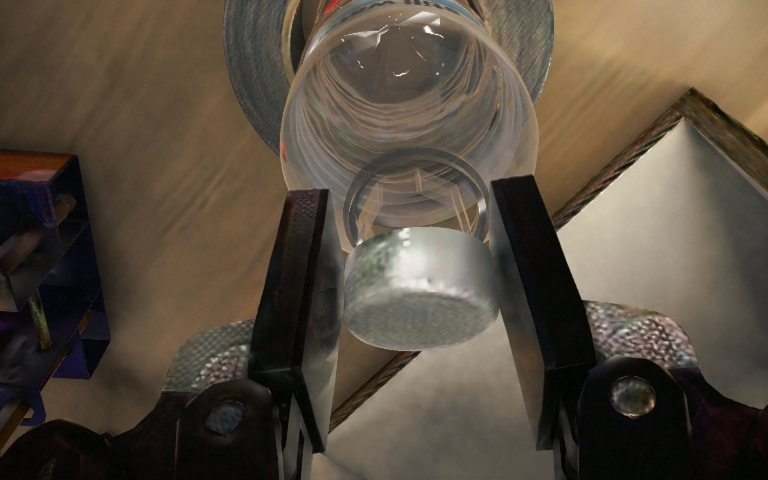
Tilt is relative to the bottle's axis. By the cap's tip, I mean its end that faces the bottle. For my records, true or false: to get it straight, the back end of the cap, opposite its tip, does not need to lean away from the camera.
True
